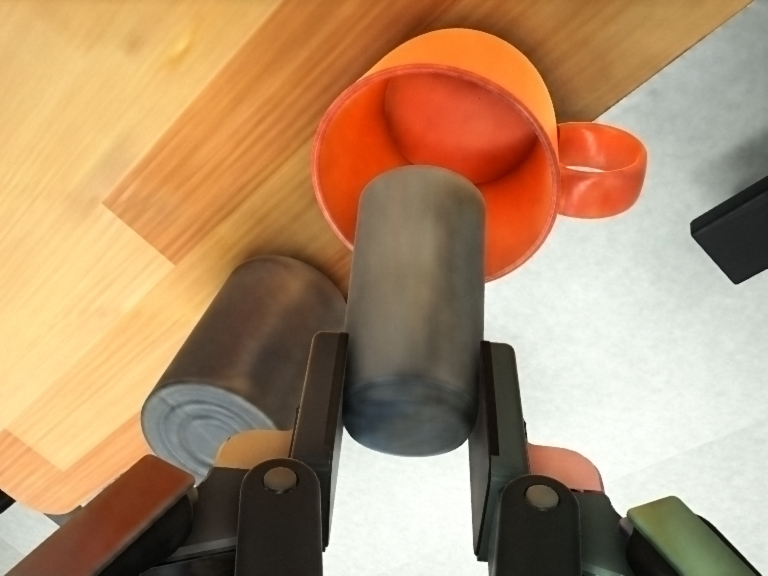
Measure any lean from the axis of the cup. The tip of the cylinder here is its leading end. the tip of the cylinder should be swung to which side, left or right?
right
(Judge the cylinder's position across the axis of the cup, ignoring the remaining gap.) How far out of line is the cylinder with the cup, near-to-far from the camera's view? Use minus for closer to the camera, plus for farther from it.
+1 mm
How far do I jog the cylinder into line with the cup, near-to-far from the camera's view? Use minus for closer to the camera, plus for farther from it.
-1 mm
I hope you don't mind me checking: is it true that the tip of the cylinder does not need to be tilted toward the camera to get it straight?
Yes
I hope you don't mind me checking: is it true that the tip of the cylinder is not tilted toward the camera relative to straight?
No
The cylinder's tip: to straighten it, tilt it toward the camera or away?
Away, by 14°.
